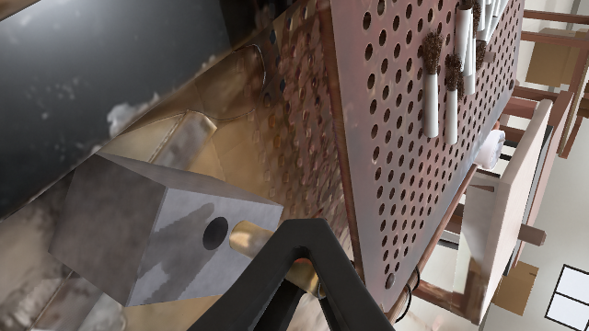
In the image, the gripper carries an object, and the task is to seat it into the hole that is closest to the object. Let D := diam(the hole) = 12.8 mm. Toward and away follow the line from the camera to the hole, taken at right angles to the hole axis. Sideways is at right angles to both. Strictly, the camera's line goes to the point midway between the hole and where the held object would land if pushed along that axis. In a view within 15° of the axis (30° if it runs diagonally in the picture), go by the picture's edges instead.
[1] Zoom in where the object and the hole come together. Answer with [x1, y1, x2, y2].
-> [180, 120, 360, 300]
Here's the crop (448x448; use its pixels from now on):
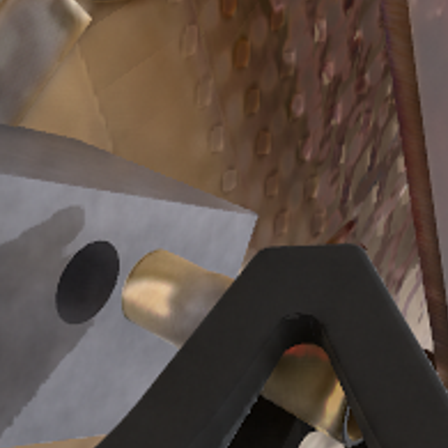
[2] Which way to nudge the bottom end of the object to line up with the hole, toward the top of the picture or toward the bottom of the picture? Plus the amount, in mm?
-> 3 mm down
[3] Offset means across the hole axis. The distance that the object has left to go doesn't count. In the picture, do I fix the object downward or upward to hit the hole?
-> Fix it downward in the picture.
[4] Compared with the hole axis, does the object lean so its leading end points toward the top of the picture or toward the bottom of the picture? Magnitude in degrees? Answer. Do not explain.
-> 1° up
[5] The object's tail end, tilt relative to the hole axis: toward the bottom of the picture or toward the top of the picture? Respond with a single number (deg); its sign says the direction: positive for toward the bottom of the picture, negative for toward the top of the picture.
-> 1
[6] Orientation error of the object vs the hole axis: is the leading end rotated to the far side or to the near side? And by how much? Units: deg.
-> 1° to the near side
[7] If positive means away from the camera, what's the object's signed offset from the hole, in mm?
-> +2 mm
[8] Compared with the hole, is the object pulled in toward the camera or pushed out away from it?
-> Pushed out
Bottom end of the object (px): (145, 284)
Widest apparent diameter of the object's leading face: 80 px
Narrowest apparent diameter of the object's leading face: 43 px
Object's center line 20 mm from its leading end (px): (257, 340)
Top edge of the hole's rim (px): (109, 242)
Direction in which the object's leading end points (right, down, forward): [-0.81, -0.30, 0.51]
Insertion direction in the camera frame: [-0.81, -0.28, 0.51]
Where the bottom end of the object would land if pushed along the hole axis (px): (105, 265)
